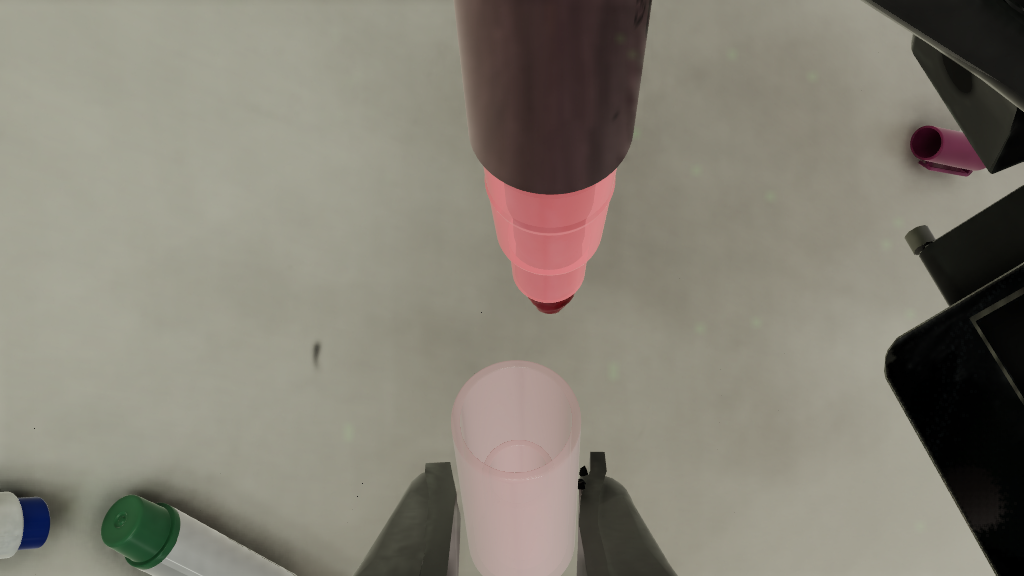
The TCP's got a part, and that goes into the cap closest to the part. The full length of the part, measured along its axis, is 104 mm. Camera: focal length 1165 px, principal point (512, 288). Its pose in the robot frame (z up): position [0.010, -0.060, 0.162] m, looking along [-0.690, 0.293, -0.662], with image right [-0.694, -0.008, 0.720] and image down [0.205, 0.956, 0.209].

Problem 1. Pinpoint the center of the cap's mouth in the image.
(515, 418)

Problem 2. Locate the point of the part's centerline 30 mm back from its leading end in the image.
(555, 93)

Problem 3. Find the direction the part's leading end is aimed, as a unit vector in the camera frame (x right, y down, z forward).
[0.02, 0.47, 0.88]

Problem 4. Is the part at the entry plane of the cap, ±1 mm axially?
No

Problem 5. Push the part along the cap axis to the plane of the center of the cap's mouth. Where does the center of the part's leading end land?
(550, 372)

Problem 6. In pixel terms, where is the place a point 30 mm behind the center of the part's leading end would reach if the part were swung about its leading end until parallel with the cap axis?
(554, 91)

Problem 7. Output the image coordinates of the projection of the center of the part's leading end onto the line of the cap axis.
(512, 356)

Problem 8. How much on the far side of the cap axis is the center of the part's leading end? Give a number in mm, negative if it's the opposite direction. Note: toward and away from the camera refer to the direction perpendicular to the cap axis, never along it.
4.8

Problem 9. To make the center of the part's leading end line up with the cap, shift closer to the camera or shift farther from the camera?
Closer

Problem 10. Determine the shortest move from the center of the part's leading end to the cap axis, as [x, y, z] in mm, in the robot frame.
[4.8, 3.5, -0.1]

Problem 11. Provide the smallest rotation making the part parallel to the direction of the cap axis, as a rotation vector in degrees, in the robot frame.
[0, 0, 0]

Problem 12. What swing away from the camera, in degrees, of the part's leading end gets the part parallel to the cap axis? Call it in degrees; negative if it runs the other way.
0

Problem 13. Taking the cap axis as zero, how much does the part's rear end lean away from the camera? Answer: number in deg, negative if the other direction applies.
0

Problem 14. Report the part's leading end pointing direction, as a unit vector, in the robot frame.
[-0.52, 0.71, -0.47]
